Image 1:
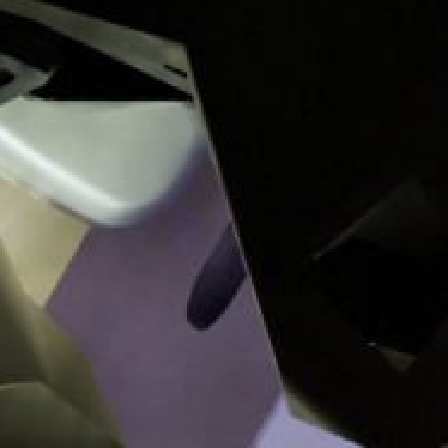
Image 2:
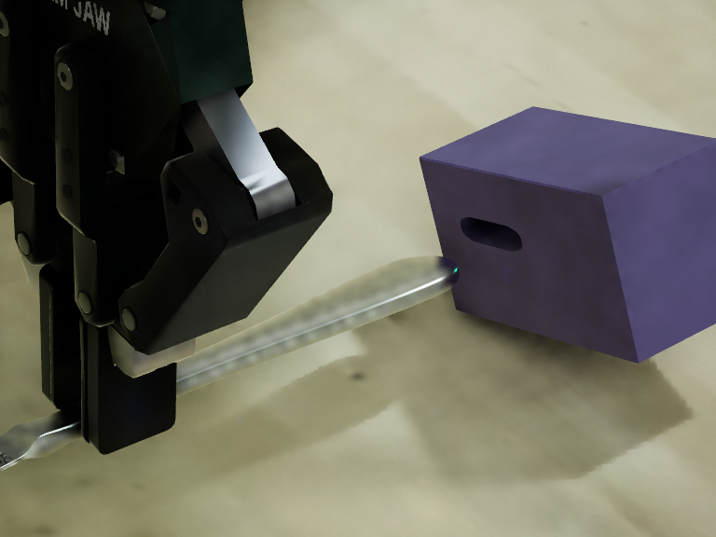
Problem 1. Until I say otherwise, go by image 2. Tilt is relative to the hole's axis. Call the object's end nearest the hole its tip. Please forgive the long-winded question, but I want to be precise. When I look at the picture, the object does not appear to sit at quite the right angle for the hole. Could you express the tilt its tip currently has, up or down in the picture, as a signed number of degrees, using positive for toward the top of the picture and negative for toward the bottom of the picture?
-2°

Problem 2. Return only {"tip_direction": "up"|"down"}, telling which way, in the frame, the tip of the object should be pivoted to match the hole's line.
{"tip_direction": "up"}

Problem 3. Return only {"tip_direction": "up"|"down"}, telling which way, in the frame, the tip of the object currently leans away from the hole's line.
{"tip_direction": "down"}

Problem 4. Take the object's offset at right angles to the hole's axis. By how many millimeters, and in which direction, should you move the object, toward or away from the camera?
7 mm toward the camera

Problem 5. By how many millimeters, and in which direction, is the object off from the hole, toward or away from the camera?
7 mm away from the camera

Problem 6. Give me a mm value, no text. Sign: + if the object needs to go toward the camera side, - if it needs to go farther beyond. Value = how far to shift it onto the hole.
7

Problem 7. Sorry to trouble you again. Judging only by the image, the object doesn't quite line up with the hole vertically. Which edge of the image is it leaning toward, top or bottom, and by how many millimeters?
Bottom, 2 mm
